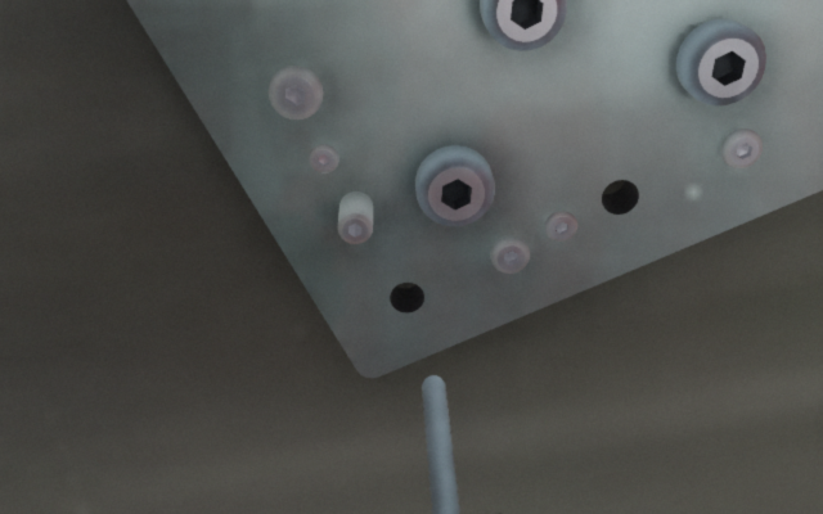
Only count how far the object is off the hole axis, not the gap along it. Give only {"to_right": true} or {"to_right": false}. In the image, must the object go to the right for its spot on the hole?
{"to_right": false}
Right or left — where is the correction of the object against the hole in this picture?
Left
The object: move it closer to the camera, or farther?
Farther
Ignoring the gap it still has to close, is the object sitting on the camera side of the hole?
Yes
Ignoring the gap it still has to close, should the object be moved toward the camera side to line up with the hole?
No
